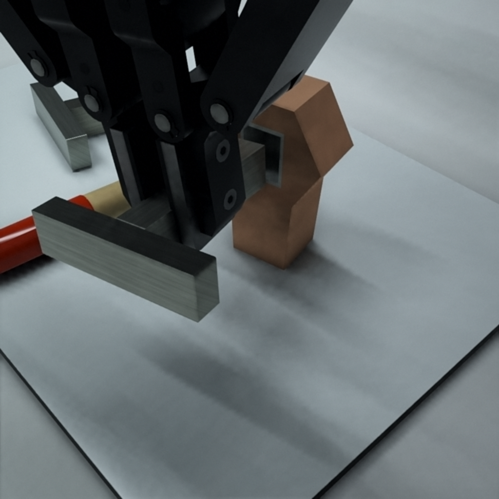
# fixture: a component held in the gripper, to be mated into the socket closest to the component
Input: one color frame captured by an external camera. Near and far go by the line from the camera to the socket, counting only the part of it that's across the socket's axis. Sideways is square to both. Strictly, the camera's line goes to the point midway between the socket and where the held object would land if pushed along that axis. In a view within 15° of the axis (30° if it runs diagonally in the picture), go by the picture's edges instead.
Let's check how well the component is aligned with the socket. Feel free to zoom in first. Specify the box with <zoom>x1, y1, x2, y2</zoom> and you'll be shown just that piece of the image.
<zoom>140, 90, 320, 270</zoom>
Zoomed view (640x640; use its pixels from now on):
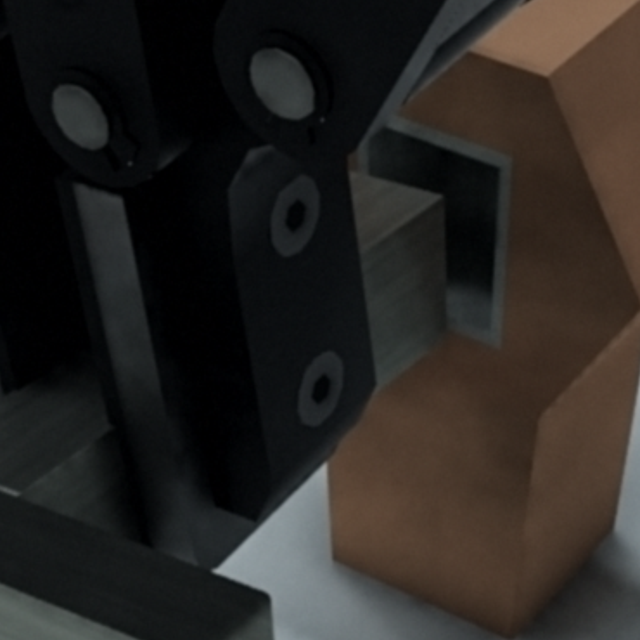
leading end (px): (400, 253)
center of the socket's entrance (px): (430, 228)
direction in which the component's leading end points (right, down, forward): [0.56, -0.49, 0.67]

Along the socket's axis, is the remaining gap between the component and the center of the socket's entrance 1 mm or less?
no
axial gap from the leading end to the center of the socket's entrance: 6 mm
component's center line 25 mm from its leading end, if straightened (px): (247, 384)
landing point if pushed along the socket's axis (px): (431, 226)

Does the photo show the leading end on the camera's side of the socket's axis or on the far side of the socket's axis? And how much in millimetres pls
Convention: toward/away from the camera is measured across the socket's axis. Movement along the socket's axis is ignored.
0 mm

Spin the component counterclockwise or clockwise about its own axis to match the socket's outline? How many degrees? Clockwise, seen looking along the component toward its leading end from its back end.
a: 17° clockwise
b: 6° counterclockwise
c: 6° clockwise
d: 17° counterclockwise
c

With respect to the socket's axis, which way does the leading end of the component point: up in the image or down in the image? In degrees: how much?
3° down

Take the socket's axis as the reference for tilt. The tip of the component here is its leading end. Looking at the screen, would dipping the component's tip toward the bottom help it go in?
No

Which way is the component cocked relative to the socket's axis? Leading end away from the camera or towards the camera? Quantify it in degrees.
3° away
